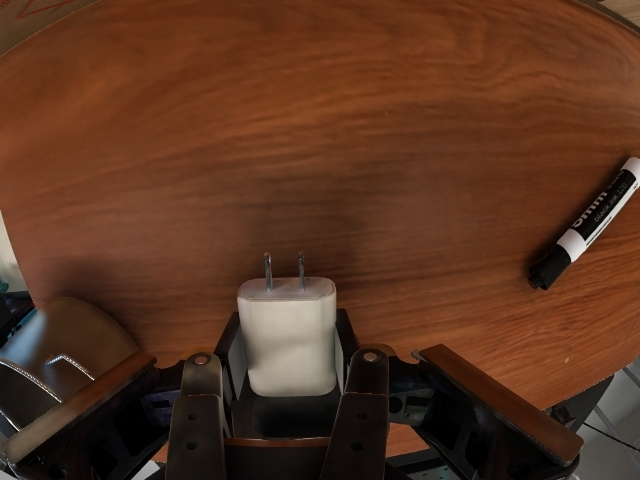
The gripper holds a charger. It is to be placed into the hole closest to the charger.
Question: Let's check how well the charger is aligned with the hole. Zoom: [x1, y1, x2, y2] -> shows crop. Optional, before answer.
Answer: [180, 180, 480, 480]
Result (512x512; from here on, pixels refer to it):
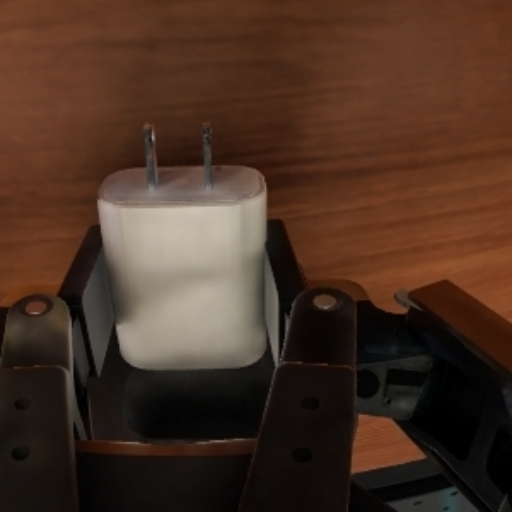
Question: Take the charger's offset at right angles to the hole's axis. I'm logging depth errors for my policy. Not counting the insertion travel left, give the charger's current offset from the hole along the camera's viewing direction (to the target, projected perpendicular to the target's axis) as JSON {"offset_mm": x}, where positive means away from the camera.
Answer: {"offset_mm": 16.2}
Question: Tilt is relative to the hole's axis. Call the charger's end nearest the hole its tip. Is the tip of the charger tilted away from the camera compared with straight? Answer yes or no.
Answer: no
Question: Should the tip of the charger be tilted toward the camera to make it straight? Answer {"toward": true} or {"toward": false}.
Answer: {"toward": false}
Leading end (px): [193, 342]
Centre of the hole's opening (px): [206, 395]
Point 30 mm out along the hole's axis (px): [199, 314]
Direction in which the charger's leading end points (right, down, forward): [0.02, 0.97, 0.24]
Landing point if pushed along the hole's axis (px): [194, 350]
